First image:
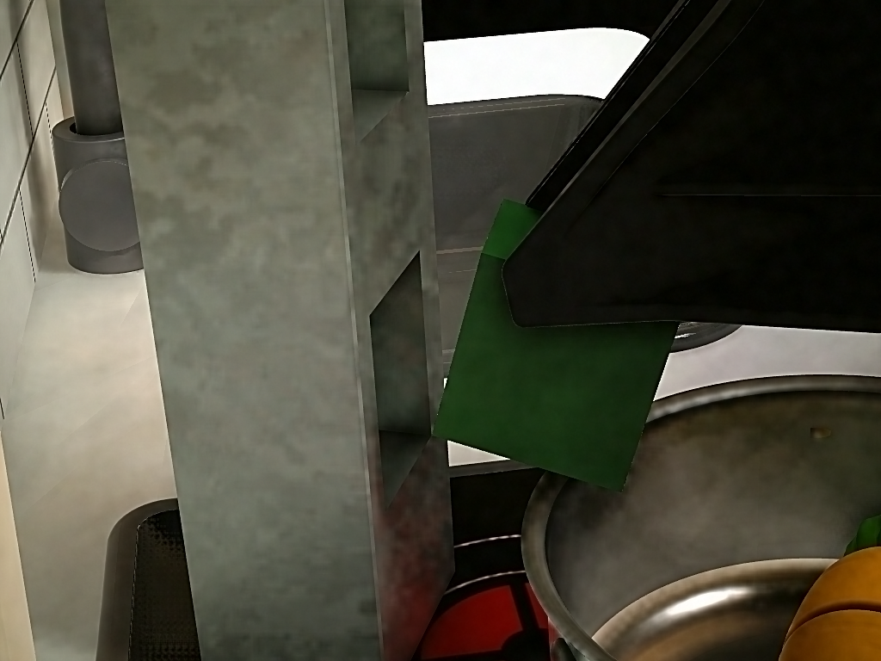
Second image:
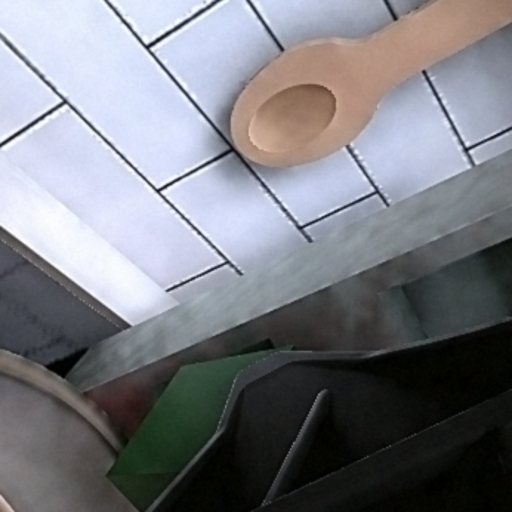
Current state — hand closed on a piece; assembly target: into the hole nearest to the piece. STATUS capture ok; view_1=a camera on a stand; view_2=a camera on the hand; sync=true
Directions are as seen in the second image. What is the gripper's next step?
Tilt the piece's back end 6° right and 17° closer to the camera, pivoting on its leading end. Shift the piece 5.5 mm left and 21.7 mm farther from the camera. Then slide it straight in.
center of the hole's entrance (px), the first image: [402, 379]
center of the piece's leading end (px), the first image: [467, 315]
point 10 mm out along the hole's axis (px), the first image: [449, 384]
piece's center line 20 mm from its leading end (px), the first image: [570, 346]
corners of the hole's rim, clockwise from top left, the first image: [419, 250], [431, 435], [385, 512], [369, 315]
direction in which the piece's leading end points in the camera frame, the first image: [-0.96, -0.28, 0.06]
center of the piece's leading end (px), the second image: [261, 393]
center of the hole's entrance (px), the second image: [235, 405]
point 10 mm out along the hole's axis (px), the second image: [225, 425]
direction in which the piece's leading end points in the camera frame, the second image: [0.38, -0.63, 0.67]
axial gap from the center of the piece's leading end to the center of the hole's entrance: 17.4 mm
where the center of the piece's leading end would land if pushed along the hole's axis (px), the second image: [275, 357]
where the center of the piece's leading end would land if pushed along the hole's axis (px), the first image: [380, 308]

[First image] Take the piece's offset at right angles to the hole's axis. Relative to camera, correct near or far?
Far

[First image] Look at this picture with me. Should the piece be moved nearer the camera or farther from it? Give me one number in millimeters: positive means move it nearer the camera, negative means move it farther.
-17.9 mm
